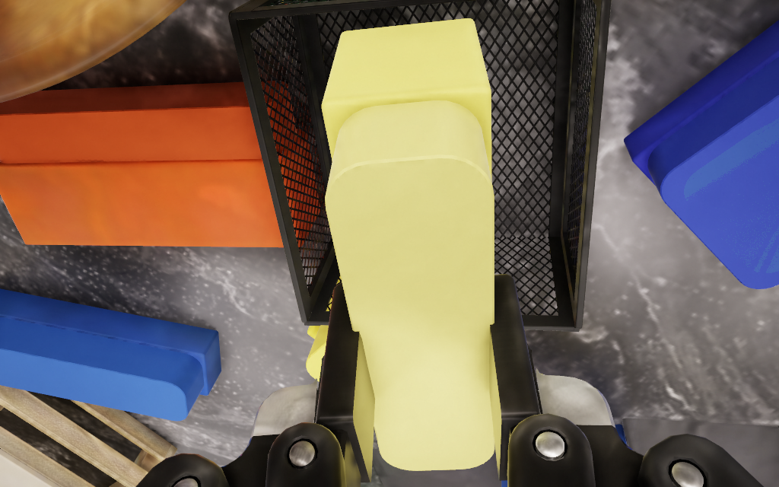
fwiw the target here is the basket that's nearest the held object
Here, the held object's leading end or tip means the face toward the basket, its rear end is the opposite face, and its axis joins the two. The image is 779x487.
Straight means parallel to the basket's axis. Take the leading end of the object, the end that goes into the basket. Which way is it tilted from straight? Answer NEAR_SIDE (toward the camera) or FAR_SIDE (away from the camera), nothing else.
NEAR_SIDE

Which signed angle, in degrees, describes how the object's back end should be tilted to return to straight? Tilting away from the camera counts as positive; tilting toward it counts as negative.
-4.6°

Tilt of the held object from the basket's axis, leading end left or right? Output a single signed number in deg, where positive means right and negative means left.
-8.0

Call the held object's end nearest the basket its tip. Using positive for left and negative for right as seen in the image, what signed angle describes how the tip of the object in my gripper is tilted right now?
8.0°

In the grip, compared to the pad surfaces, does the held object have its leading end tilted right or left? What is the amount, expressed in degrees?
left, 0.3°

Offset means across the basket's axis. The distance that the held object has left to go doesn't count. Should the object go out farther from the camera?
Yes

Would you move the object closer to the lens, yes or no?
No

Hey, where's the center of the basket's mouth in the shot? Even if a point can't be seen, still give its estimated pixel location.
x=424, y=189

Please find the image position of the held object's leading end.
x=422, y=193

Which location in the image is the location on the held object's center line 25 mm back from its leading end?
x=423, y=249

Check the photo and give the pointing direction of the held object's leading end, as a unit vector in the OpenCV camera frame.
[0.03, -0.63, 0.78]

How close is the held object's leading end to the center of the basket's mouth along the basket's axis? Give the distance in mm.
11.9 mm

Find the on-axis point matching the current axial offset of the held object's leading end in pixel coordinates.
x=419, y=208

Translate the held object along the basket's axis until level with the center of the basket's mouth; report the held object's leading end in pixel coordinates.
x=426, y=175
